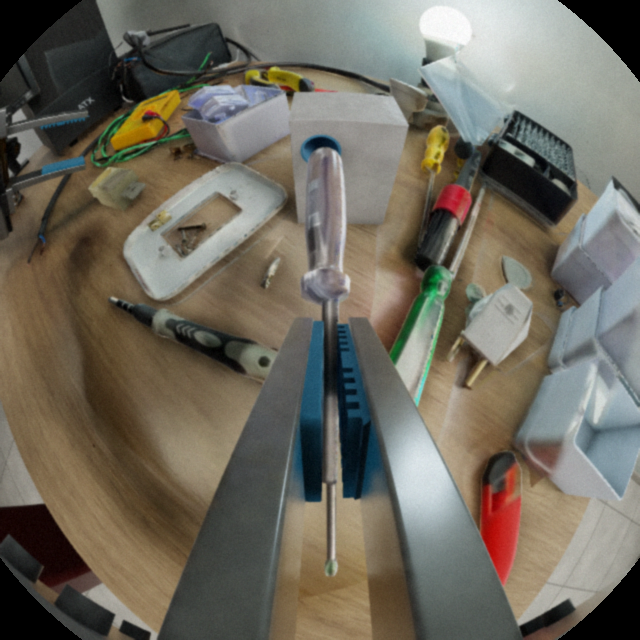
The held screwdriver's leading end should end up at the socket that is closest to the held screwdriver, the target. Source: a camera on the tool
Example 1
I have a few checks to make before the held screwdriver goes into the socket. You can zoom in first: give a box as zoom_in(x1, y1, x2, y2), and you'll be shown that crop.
zoom_in(250, 90, 430, 270)
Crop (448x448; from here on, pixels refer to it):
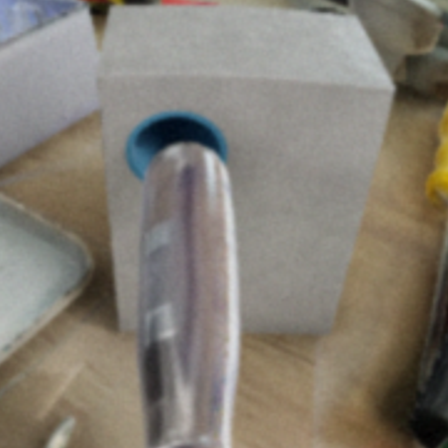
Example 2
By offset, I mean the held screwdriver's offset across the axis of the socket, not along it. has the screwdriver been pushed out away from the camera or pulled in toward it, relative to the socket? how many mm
pulled in toward the camera, 4 mm
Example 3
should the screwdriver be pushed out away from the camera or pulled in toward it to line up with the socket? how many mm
pushed out away from the camera, 4 mm
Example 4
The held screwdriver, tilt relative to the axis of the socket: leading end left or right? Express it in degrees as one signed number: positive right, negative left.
+0.3
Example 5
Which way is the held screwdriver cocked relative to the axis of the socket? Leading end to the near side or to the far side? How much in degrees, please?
0.3° to the near side
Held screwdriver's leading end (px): (186, 167)
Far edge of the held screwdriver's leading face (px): (186, 195)
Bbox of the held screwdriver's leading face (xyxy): [149, 138, 222, 195]
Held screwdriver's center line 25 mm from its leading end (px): (187, 244)
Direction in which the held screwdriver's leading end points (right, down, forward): [0.00, -0.93, 0.36]
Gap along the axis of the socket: 12 mm
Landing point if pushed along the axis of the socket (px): (185, 137)
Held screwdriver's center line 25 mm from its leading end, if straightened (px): (187, 243)
